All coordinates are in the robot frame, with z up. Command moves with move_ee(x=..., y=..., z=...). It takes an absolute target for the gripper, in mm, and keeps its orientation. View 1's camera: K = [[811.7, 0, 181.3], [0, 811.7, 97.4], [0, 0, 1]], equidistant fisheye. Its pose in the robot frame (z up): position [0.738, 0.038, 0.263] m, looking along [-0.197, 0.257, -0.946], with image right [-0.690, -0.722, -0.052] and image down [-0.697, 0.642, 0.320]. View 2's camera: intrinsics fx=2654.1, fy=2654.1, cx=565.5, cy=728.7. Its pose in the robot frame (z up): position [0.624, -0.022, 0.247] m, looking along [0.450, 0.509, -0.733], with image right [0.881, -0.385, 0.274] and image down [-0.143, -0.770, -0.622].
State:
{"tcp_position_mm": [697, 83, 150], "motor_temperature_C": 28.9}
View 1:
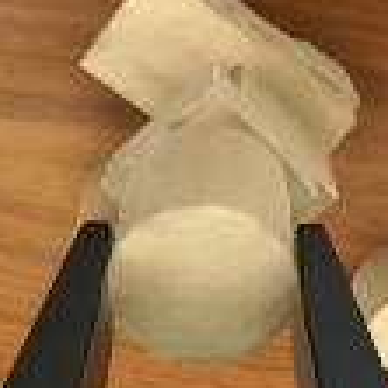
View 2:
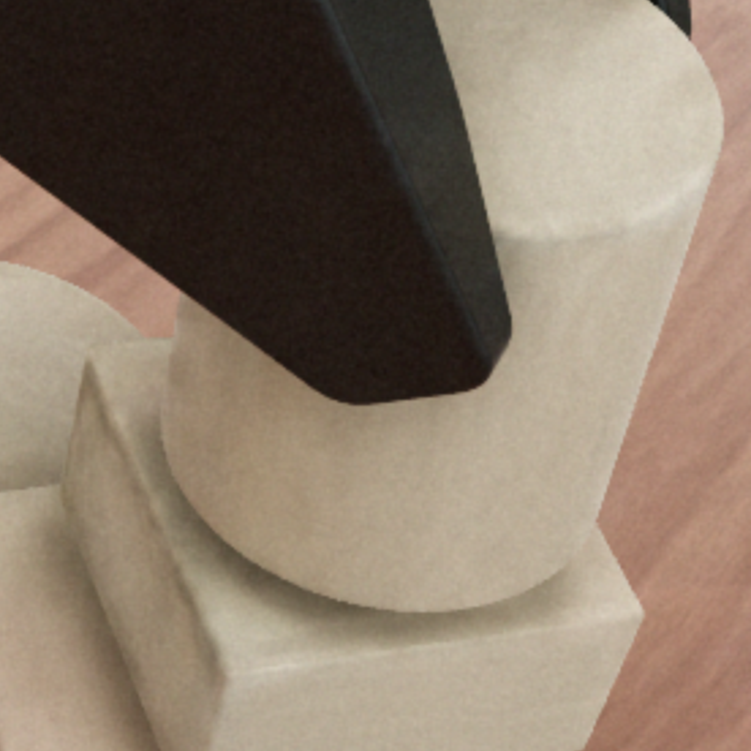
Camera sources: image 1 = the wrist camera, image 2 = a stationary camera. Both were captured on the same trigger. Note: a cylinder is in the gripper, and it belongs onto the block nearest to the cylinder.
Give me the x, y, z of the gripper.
[697, 83, 150]
